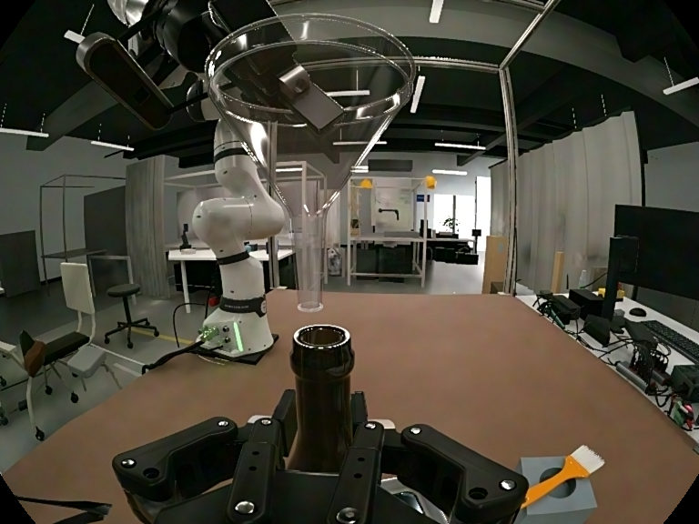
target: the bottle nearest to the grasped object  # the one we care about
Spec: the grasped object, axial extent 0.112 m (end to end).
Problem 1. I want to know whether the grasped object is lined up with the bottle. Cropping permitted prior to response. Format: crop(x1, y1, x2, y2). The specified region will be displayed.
crop(250, 210, 400, 360)
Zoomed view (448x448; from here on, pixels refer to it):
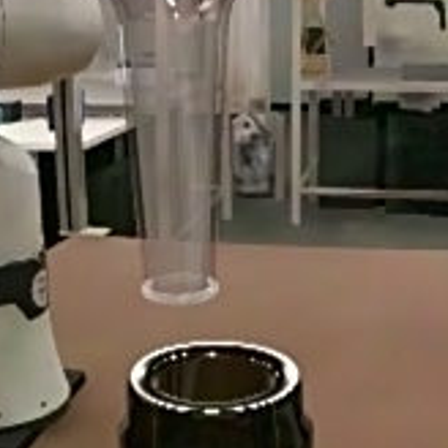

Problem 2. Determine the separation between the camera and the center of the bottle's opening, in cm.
14.0 cm

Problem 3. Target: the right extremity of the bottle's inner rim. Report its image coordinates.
(275, 372)

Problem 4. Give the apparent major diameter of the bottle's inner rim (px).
123 px

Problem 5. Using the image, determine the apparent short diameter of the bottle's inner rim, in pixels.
50 px

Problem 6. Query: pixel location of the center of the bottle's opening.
(214, 374)

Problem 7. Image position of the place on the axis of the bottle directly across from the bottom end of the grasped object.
(211, 292)

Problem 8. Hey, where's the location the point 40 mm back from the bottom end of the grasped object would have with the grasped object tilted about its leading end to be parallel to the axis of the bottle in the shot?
(174, 38)

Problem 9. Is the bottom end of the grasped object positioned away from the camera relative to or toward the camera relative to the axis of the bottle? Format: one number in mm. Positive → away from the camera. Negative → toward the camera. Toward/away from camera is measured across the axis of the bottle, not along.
-0.2

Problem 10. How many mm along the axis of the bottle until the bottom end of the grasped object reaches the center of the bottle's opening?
14.3 mm

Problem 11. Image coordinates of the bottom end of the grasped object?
(180, 293)

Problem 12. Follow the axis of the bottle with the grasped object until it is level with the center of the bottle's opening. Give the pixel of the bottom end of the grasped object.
(183, 375)

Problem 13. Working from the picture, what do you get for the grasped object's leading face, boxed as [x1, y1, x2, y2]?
[141, 281, 219, 306]

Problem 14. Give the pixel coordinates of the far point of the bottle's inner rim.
(212, 351)

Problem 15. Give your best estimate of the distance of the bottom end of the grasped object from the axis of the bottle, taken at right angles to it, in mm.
5.0 mm
